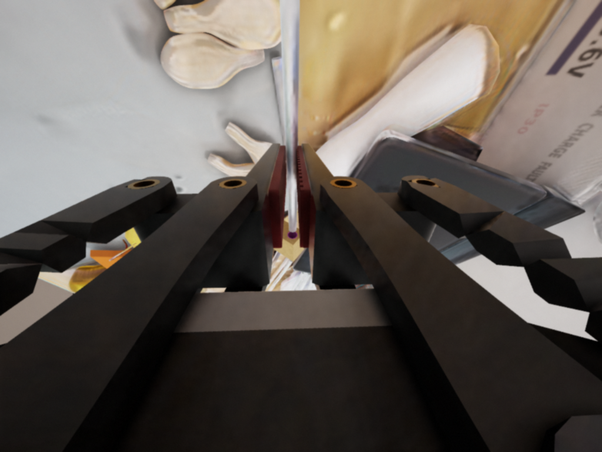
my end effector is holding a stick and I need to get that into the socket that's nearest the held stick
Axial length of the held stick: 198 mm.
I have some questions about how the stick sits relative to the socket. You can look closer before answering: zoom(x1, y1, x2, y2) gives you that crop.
zoom(240, 170, 340, 270)
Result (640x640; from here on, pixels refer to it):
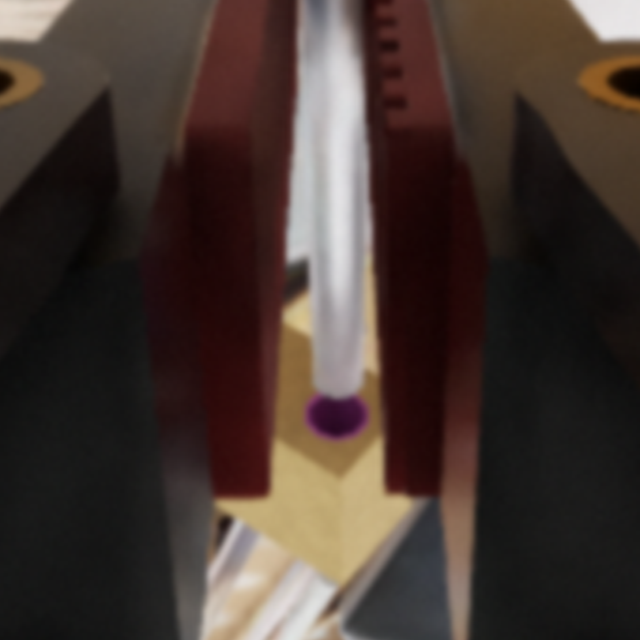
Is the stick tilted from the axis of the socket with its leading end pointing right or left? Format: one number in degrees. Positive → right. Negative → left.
0
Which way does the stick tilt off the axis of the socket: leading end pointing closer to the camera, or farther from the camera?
farther
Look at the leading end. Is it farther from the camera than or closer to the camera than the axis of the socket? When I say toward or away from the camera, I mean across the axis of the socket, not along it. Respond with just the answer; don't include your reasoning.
closer
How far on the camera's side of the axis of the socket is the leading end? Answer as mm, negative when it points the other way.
+2.3
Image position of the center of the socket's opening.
(337, 414)
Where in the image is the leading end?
(338, 378)
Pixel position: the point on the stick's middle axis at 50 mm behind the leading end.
(334, 102)
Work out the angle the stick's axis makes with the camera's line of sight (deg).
36°
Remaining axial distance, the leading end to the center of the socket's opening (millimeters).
11.0 mm
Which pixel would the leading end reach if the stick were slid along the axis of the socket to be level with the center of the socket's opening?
(339, 427)
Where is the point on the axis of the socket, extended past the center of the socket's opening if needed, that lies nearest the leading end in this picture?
(336, 365)
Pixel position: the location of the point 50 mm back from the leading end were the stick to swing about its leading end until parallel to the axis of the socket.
(334, 81)
